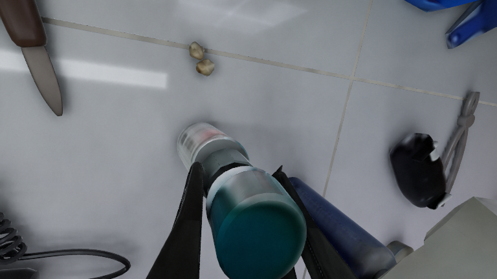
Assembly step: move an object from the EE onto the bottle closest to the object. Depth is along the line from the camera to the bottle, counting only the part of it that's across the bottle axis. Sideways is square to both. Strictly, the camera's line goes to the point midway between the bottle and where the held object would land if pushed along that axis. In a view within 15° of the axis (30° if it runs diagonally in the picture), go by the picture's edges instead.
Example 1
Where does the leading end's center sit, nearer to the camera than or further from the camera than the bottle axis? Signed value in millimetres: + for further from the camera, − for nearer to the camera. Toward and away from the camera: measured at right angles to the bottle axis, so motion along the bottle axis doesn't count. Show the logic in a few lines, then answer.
Leading end at (244, 209), bottle at (234, 187)
Gap along the axis ≈ 19.5 mm
Pushed straight on, it lands at (232, 189)
Its miss has a component of 0.9 px further from the camera
Scale that way ≈ 1.6 px/mm
Offset = 0.9 / 1.6 = 0.6 mm
Answer: +0.6
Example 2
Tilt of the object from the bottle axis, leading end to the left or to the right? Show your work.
Leading end at (244, 209)
20 mm back along its center line: (255, 241)
If it were straight, that would be at (262, 238)
The difference has a component of 6.7 px to the left
At about 2.73 px/mm, that's 6.7 / 2.73 = 2.5 mm
Its rear end leans asin(2.5 / 20) = 7° that way, so its leading end points to the right
Answer: Right
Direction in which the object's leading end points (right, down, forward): [-0.22, -0.30, 0.93]
